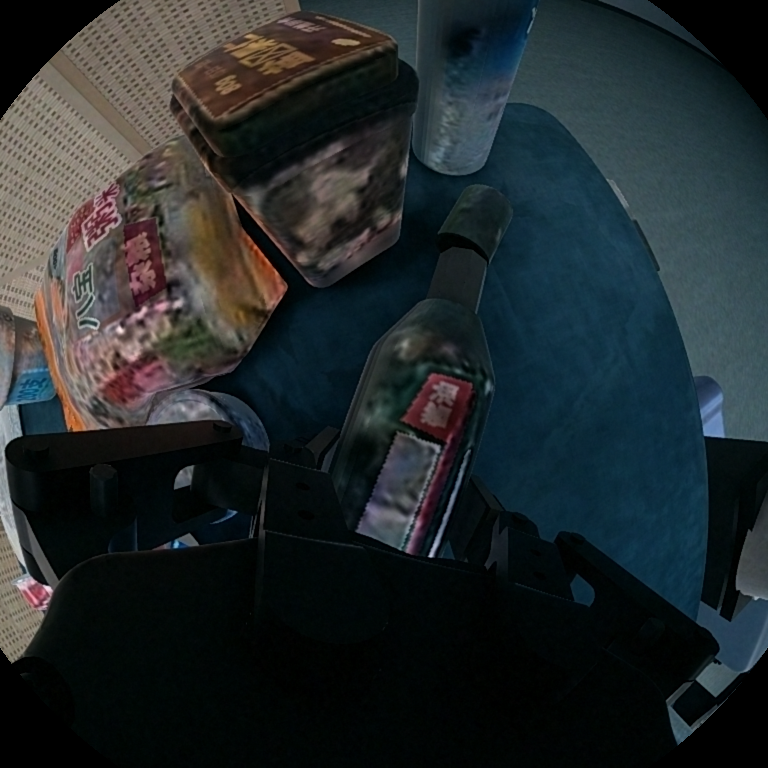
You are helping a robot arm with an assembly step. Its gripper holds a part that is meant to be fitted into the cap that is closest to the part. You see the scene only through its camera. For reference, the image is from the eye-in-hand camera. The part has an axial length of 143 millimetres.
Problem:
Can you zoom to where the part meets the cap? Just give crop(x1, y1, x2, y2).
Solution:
crop(340, 210, 570, 440)
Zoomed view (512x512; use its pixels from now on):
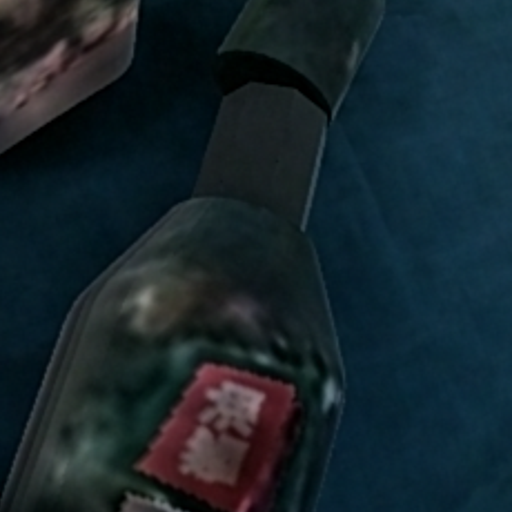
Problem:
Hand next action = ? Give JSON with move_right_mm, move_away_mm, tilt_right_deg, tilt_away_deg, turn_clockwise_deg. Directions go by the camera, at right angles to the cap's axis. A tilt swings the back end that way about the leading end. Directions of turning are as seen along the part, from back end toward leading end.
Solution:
{"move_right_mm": -3.1, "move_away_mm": 1.6, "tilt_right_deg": -10, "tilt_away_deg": 10, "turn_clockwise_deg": 0}
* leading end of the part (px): [275, 117]
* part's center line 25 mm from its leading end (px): [246, 221]
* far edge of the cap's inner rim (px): [258, 116]
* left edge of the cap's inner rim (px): [218, 66]
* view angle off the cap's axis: 61.0°
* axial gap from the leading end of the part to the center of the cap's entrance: 5.3 mm
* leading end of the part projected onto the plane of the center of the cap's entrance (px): [285, 98]
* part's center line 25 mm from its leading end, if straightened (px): [220, 219]
